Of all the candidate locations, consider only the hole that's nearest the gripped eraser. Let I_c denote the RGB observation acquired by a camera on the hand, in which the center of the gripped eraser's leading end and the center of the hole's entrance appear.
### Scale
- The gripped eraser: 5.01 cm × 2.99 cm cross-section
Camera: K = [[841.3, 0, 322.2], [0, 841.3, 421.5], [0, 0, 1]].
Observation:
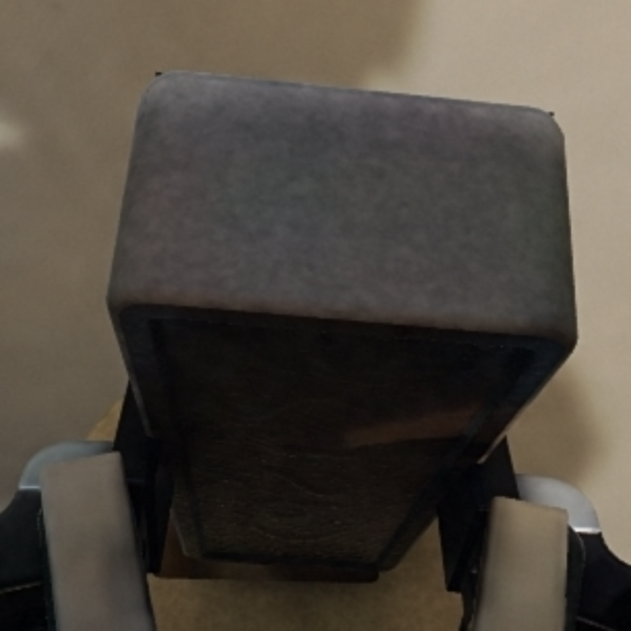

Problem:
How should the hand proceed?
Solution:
Swing the gripped eraser's back end 6.2 deg left and 8.8 deg to the far side, pivoting on its leading end. Move the gripped eraser 6.0 mm left and 2.9 mm to the far side. Then guide it straight in.
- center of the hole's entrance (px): (269, 512)
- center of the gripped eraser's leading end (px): (293, 507)
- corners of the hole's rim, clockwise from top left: (169, 448), (380, 450), (379, 583), (150, 578)
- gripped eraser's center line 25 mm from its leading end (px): (299, 476)
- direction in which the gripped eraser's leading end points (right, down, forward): [-0.09, 0.36, 0.93]
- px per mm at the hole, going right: 4.0
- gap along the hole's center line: 5.4 mm
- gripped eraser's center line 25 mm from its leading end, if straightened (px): (282, 464)
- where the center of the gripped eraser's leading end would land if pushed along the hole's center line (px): (295, 516)
